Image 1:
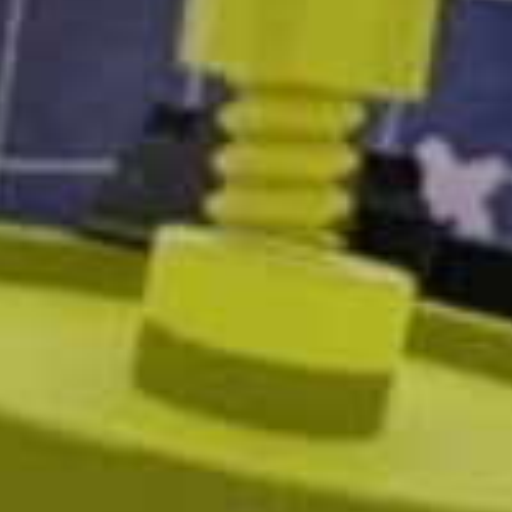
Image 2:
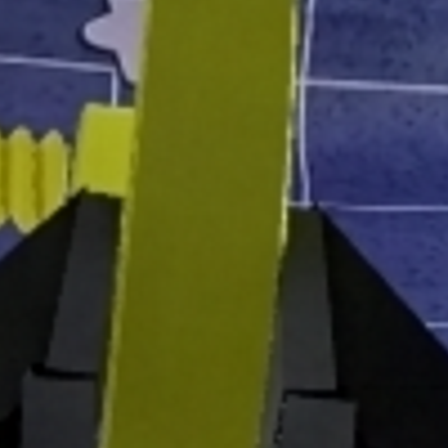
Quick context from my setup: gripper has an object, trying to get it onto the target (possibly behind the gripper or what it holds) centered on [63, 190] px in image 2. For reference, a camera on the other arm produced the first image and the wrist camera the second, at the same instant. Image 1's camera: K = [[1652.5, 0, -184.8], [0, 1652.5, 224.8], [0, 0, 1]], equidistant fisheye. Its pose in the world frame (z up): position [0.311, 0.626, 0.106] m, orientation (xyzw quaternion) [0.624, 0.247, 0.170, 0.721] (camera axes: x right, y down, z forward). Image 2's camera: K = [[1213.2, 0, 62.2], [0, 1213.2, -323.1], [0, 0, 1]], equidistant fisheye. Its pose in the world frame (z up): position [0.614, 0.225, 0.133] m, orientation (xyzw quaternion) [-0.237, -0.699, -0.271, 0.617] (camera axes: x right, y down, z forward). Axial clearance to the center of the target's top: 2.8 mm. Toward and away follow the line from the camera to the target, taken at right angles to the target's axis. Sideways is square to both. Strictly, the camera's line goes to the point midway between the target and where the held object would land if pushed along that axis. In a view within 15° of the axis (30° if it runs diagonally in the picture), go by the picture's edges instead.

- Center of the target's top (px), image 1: (278, 233)
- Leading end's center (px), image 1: (286, 253)
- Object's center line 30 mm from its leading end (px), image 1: (248, 439)
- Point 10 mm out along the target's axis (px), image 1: (268, 297)
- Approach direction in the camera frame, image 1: [0.14, -0.98, -0.10]
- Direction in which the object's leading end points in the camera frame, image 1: [0.16, -0.98, -0.13]
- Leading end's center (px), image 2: (75, 200)
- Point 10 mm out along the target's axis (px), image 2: (111, 196)
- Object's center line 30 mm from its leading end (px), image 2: (220, 211)
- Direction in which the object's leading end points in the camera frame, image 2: [-0.99, -0.06, 0.11]
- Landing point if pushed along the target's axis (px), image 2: (62, 198)
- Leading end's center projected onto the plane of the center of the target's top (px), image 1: (289, 235)
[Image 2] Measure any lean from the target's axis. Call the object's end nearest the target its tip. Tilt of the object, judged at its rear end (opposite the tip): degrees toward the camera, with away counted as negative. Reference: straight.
2°
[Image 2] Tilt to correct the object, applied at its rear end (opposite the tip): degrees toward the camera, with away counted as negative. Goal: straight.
-2°
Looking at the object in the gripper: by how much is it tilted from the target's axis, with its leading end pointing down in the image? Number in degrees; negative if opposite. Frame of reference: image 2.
1
